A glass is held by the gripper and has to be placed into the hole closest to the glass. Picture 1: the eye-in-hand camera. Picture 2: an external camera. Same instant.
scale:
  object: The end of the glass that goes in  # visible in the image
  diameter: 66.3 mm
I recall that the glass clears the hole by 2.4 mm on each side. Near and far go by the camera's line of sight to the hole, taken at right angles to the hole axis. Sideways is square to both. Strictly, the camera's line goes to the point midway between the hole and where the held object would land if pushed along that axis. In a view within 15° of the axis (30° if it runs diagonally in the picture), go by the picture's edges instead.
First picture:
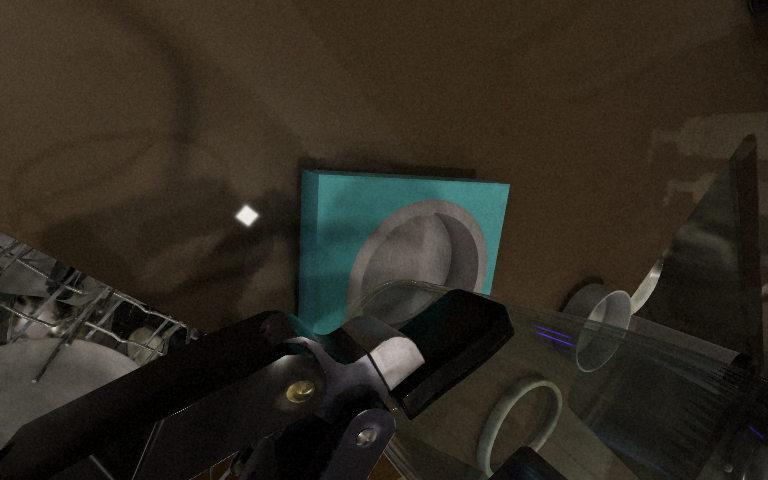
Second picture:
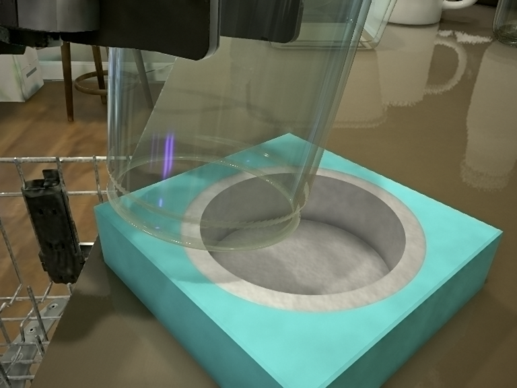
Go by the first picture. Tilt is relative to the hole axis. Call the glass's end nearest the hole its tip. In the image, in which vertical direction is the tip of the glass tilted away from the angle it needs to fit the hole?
Down

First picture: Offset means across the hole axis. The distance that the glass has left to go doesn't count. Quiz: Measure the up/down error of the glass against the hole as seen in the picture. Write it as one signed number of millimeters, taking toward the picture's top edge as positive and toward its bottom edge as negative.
-32.9 mm

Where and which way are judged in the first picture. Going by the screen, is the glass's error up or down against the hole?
The error is down on the screen.
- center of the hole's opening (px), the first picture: (424, 282)
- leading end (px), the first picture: (395, 346)
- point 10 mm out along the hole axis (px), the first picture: (436, 289)
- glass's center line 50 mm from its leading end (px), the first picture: (475, 395)
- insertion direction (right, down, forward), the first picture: [-0.47, -0.26, 0.85]
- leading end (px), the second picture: (206, 198)
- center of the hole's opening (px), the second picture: (301, 222)
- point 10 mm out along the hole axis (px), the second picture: (303, 198)
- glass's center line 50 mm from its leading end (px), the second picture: (233, 47)
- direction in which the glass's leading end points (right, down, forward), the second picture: [-0.20, 0.88, 0.44]
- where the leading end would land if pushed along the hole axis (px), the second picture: (207, 223)
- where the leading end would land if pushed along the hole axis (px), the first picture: (384, 334)
